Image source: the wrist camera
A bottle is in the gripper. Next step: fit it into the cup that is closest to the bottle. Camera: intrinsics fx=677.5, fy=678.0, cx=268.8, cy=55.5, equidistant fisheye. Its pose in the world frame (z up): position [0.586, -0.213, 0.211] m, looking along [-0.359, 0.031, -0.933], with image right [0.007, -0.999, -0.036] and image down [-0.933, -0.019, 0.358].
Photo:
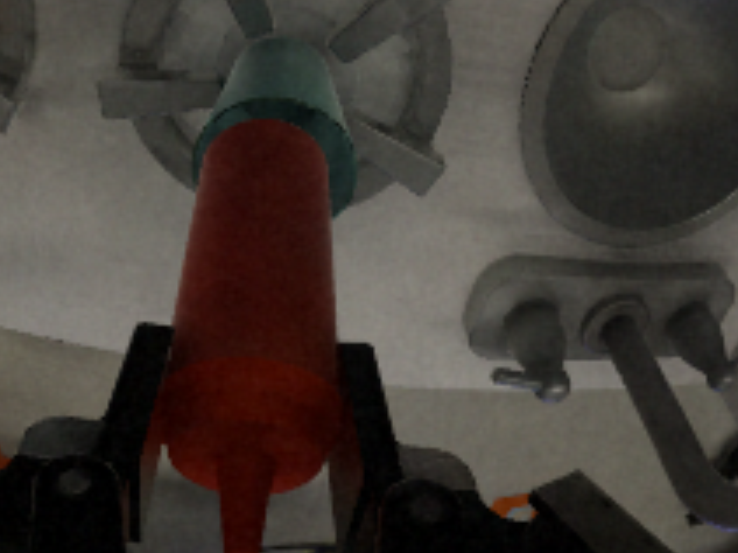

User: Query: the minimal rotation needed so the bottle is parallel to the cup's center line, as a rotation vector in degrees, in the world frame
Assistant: [0, 3, 0]
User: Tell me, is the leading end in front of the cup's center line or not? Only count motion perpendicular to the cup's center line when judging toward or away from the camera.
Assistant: Yes
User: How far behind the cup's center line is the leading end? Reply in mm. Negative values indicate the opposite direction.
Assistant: -5.4
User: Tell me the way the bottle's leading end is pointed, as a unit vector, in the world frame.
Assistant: [0.06, 0.01, -1.00]
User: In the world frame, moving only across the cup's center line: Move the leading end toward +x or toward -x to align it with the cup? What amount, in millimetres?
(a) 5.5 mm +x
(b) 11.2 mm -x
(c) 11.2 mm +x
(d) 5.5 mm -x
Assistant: d
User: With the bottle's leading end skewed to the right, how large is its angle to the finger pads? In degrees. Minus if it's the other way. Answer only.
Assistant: 0
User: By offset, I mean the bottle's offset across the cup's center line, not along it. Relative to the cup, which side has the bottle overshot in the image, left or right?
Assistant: Left
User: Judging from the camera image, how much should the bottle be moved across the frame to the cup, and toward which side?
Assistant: 2.7 mm toward the right
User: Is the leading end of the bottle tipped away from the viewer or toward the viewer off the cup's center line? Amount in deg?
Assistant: 3° toward
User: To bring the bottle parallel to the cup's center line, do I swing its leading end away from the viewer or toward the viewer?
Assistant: Away
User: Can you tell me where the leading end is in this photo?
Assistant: (264, 171)
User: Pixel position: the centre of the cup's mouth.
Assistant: (274, 172)
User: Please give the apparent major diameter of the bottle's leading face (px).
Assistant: 125
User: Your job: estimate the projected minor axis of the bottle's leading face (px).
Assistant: 103
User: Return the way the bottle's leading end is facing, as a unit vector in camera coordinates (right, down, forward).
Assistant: [0.03, -0.41, 0.91]
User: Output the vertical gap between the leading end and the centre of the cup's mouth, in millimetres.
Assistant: 8.5
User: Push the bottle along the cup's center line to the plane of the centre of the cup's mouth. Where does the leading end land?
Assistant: (266, 156)
